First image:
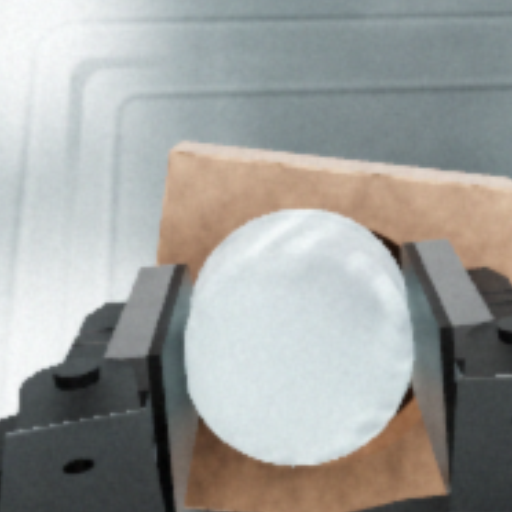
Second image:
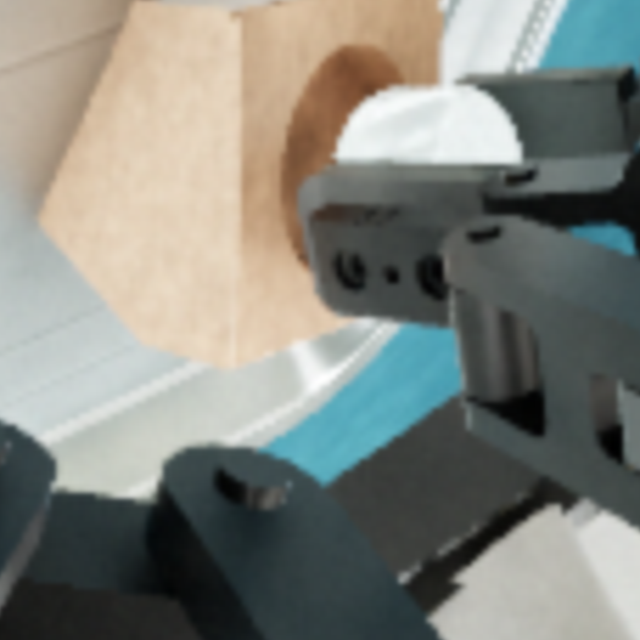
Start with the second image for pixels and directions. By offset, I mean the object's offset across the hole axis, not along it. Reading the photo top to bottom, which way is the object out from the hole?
Toward the bottom
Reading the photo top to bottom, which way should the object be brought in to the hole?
Toward the top
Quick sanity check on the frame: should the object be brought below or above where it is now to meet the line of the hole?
Above
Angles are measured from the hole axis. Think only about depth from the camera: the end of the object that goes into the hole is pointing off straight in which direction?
Away from the camera
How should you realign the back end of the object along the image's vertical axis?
Tilt it down
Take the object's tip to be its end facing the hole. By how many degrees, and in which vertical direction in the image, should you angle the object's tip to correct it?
7° up
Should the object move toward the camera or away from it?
toward
